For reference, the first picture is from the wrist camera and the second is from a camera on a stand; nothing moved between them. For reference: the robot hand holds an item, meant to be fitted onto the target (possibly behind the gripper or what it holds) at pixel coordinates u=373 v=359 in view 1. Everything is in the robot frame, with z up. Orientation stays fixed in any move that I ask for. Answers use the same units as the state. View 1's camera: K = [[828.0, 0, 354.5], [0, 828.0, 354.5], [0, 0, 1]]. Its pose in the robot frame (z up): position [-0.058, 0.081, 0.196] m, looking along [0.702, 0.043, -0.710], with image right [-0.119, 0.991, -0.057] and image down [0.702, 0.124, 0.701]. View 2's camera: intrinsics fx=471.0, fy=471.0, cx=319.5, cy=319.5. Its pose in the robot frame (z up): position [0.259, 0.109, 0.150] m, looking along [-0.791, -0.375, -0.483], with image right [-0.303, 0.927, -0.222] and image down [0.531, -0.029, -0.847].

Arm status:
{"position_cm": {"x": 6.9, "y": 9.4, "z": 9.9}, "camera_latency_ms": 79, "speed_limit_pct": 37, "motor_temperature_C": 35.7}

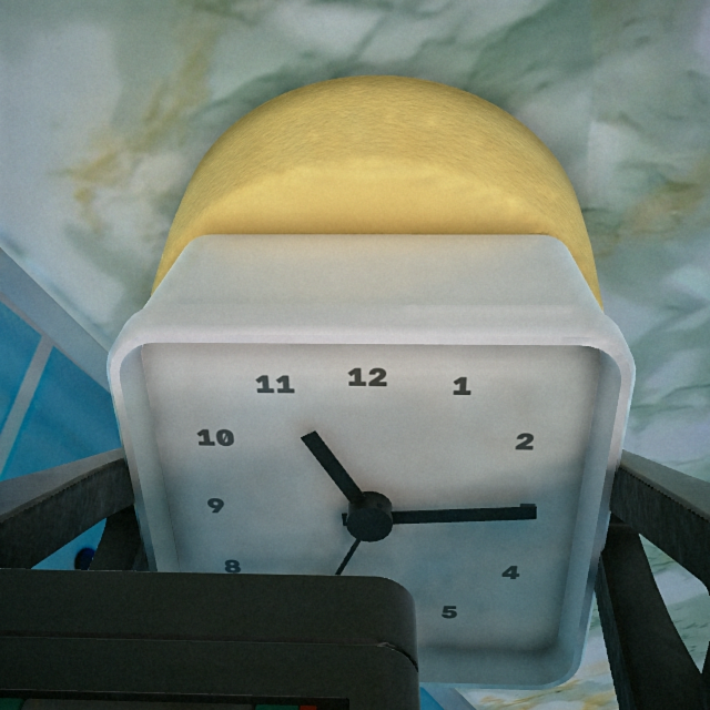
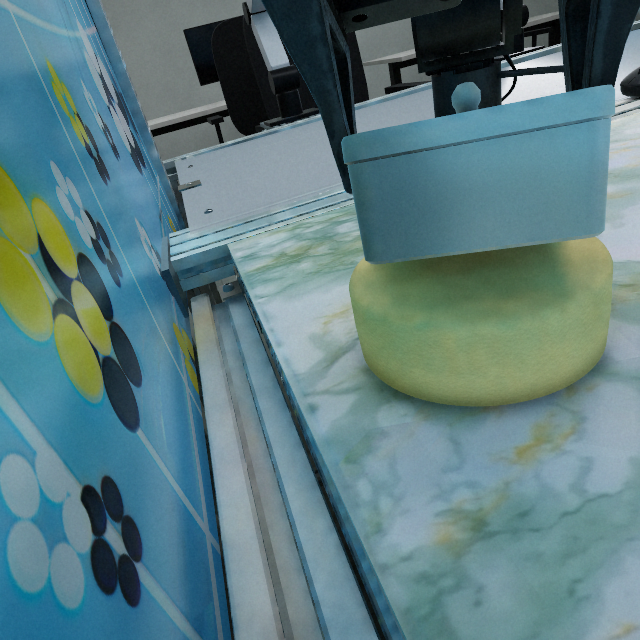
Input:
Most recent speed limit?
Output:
37%
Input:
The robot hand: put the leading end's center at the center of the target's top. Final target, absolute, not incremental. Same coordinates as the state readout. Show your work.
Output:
Now at {"x": 6.9, "y": 9.4, "z": 9.9}
Move by {"x": -0.1, "y": -0.1, "z": -1.1}
x: 6.9 - 0.1 = 6.8
y: 9.4 - 0.1 = 9.3
z: 9.9 - 1.1 = 8.8
Answer: {"x": 6.8, "y": 9.3, "z": 8.8}
